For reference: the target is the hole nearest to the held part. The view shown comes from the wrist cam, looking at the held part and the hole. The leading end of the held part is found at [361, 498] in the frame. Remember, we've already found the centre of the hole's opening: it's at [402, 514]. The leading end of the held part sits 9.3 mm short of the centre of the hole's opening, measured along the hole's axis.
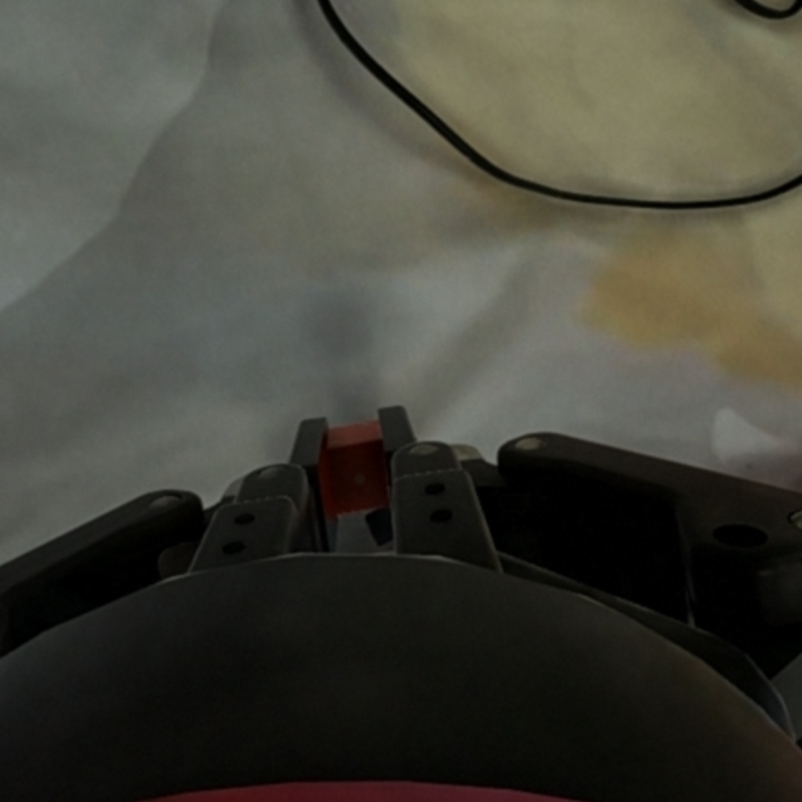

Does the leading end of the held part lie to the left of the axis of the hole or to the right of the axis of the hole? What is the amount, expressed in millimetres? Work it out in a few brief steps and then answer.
Leading end at [361, 498], hole at [402, 514]
Gap along the axis ≈ 9.3 mm
Pushed straight in, it lands at [377, 531]
Its miss has a component of 30.5 px left
Scale that way ≈ 4.17 px/mm
Offset = 30.5 / 4.17 = 7.3 mm
=> Left, 7.3 mm

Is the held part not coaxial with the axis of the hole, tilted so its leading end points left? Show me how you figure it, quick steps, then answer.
Leading end at [361, 498]
10 mm back along its center line: [355, 458]
If it were straight, that would be at [345, 462]
The difference has a component of 11.0 px right
At about 4.3 px/mm, that's 11.0 / 4.3 = 2.6 mm
Its tail end leans asin(2.6 / 10) = 15° that way, so its leading end points left
=> Yes

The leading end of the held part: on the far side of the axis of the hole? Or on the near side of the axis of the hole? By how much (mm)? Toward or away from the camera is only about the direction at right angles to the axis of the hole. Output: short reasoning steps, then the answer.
Leading end at [361, 498], hole at [402, 514]
Gap along the axis ≈ 9.3 mm
Pushed straight in, it lands at [377, 531]
Its miss has a component of 3.5 px to the near side
Scale that way ≈ 1.97 px/mm
Offset = 3.5 / 1.97 = 1.8 mm
=> Near side, 1.8 mm

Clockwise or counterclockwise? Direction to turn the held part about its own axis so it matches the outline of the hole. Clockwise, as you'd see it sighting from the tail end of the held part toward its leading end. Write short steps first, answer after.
Across its leading end, its midline runs from [328, 504] to [394, 492]
Matched to the hole, that would run from [328, 506] to [394, 490]
So it's rolled about 5° clockwise
=> Counterclockwise

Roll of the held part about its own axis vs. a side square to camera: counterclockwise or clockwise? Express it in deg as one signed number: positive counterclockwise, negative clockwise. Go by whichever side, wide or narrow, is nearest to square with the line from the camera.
1

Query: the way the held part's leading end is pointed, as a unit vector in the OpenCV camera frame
[0.15, 0.98, 0.14]

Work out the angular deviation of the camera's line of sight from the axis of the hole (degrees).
63°

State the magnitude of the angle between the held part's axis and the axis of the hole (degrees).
15°
